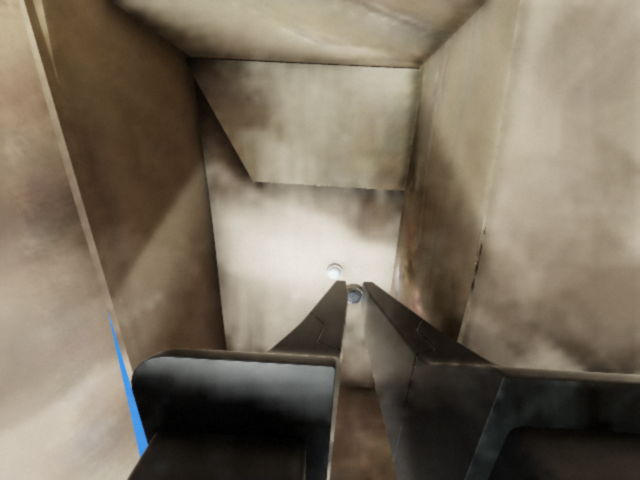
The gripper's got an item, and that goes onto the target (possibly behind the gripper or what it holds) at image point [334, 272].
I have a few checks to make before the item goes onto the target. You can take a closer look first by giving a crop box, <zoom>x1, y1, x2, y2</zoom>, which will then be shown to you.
<zoom>300, 210, 400, 310</zoom>
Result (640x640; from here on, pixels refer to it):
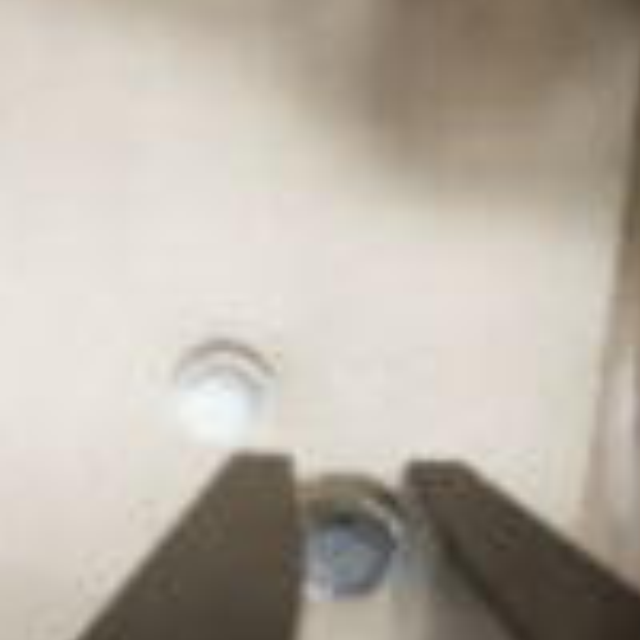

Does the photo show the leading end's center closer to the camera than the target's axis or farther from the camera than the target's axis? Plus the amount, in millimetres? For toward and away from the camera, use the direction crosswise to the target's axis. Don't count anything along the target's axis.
Closer, 4 mm

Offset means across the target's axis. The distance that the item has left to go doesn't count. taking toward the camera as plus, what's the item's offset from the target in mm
+4 mm

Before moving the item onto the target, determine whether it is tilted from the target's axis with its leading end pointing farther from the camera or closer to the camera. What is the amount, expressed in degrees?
Unclear from this view: somewhere between 17 degrees closer and 15 degrees farther. I'd look again from closer, or from another side.

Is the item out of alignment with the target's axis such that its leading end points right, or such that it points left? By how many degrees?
Can't tell exactly from this view: somewhere between 16 degrees left and 17 degrees right. I'd look again from closer, or from another side.

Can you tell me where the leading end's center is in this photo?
(339, 522)

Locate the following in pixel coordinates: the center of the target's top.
(222, 402)

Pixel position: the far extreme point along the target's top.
(230, 446)

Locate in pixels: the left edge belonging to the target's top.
(173, 409)

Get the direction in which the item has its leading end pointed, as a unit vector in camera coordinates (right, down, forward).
[0.04, -0.42, 0.91]

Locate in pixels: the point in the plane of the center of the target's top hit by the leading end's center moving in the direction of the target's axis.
(302, 346)

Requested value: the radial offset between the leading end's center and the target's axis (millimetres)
8 mm
